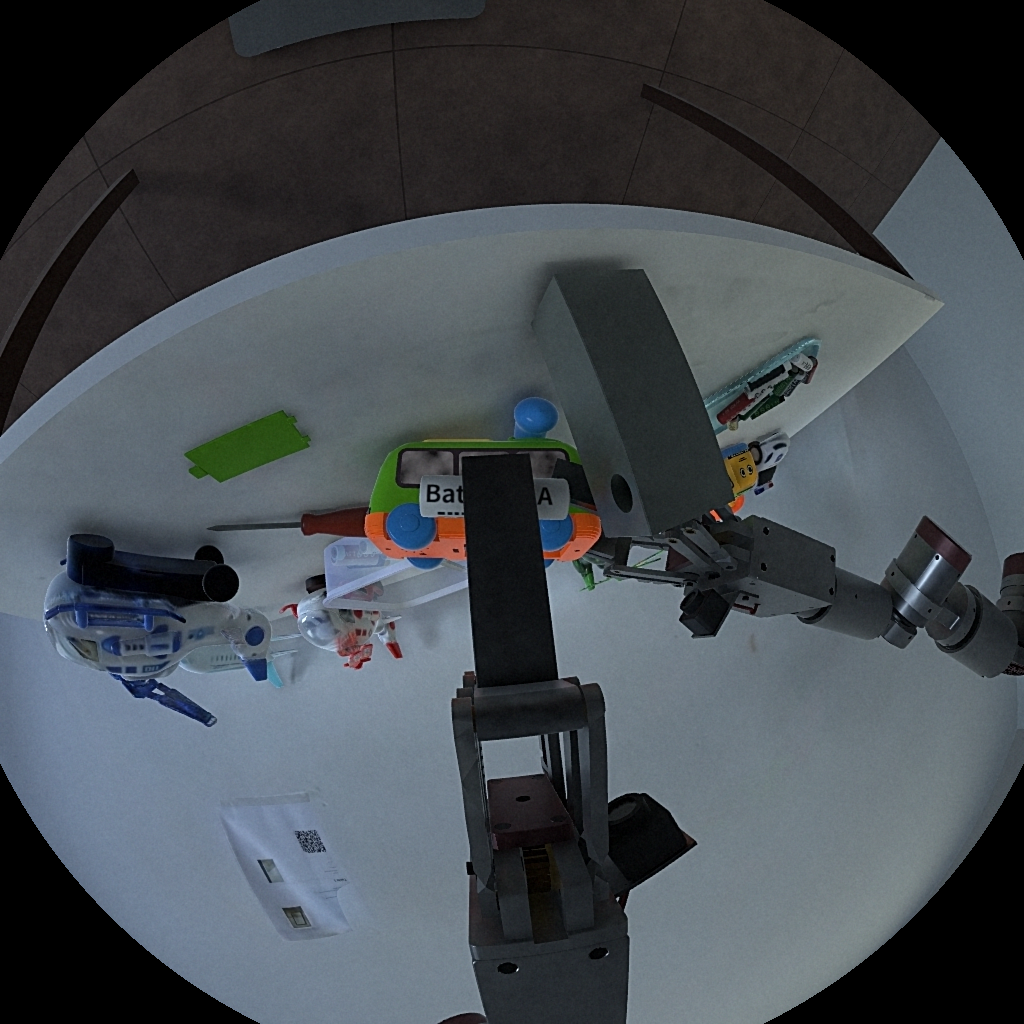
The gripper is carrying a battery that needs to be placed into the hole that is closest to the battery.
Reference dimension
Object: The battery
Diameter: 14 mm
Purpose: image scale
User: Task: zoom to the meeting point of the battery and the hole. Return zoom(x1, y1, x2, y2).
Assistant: zoom(460, 360, 720, 620)
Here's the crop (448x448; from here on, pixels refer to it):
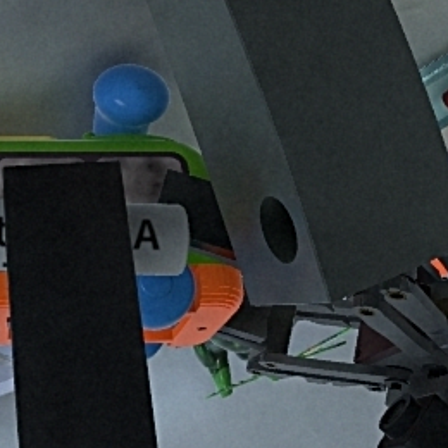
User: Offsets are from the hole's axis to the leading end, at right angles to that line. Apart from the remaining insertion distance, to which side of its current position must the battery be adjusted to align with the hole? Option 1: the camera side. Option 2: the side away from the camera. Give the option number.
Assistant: 2
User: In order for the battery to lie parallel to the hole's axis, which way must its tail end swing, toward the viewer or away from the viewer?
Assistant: toward
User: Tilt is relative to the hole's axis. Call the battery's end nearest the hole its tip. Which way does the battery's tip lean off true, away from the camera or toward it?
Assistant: Toward
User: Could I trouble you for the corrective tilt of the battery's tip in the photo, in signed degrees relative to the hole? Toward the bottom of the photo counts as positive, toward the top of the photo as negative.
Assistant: -19°
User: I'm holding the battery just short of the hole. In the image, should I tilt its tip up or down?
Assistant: Up
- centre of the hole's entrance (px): [278, 230]
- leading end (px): [187, 240]
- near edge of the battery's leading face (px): [195, 236]
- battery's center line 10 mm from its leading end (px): [138, 239]
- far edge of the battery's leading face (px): [179, 244]
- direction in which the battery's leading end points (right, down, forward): [0.99, 0.02, 0.10]
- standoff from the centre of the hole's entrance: 21.7 mm
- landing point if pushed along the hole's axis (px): [278, 210]
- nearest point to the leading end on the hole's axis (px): [188, 260]
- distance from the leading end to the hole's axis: 4.9 mm
